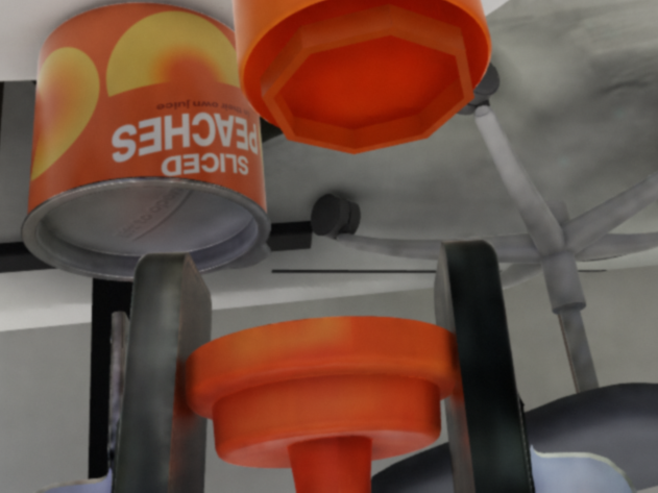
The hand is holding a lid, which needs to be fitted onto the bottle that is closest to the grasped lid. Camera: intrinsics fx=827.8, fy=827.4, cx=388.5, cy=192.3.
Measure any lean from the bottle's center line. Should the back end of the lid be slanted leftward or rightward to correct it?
It should be slanted rightward.
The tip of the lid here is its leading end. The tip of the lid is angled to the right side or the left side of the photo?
It is angled to the right side.
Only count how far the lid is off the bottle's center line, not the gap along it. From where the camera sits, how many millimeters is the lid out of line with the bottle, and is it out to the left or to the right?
10.5 mm, to the left
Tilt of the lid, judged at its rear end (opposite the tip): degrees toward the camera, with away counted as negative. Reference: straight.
-2.7°
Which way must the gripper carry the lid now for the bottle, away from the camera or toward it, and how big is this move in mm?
Toward the camera, 10.8 mm.
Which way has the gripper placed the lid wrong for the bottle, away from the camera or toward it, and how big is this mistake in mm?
Away from the camera, 10.8 mm.
